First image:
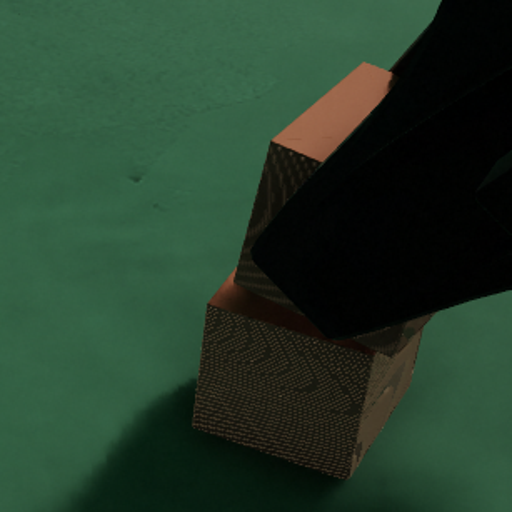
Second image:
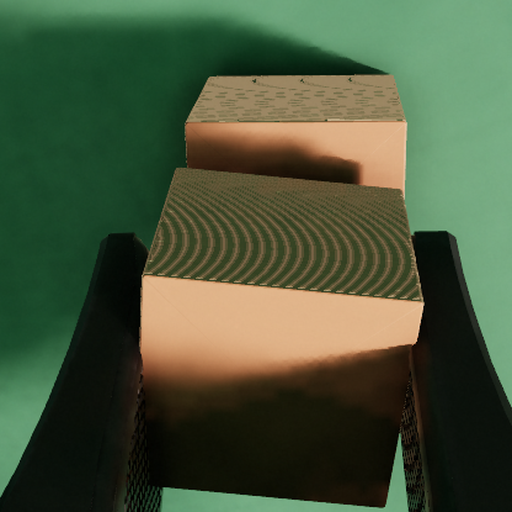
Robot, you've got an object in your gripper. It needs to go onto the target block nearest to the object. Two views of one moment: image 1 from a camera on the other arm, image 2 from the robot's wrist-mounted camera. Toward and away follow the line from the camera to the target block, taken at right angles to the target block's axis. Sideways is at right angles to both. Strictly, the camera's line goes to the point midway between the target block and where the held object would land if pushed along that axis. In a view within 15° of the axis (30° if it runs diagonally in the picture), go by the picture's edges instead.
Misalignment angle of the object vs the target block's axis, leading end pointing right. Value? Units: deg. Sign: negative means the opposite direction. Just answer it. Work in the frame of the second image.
-1
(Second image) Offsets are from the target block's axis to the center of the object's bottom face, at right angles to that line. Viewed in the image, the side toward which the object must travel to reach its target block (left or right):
Right
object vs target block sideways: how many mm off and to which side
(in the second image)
1.6 mm, left
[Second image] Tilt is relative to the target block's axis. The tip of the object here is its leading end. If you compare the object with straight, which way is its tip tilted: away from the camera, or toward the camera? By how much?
Toward the camera, 6 degrees
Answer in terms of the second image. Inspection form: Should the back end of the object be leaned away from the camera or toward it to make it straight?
The back end should be leaned 6° toward the camera.
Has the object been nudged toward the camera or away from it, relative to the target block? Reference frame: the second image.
Away from it
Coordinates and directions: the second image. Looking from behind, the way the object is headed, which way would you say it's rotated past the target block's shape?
Clockwise.
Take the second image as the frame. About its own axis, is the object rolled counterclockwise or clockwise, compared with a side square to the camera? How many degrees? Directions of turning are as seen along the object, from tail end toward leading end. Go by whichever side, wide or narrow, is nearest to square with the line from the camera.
Clockwise, 2°
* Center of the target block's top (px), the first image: (323,281)
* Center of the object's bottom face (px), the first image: (354,276)
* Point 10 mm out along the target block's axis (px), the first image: (331,235)
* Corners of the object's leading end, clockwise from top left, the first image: (231,283), (321,201), (478,270), (392,360)
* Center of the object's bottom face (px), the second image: (279,272)
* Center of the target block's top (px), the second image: (296,222)
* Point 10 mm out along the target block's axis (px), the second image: (293,249)
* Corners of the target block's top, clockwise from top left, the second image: (182,121), (408,119), (402,316), (194,316)
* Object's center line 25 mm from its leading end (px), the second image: (272,376)
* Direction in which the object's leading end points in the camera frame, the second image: [0.04, -0.47, 0.88]
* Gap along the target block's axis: 4.6 mm
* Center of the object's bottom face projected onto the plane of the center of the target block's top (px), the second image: (280,259)
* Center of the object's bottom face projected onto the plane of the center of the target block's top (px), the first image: (350,298)
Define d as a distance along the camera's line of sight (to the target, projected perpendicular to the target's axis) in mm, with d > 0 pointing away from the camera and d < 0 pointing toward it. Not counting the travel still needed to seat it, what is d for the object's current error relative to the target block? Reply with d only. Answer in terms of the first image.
-3.8
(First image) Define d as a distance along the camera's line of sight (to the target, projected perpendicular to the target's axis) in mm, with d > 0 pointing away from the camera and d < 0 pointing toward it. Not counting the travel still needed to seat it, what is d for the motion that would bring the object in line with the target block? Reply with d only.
3.8
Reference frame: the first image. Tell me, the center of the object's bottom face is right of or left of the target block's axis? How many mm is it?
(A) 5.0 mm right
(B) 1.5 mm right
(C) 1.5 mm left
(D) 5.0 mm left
A
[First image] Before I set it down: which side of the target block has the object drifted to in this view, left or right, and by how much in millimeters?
Right, 5.0 millimeters
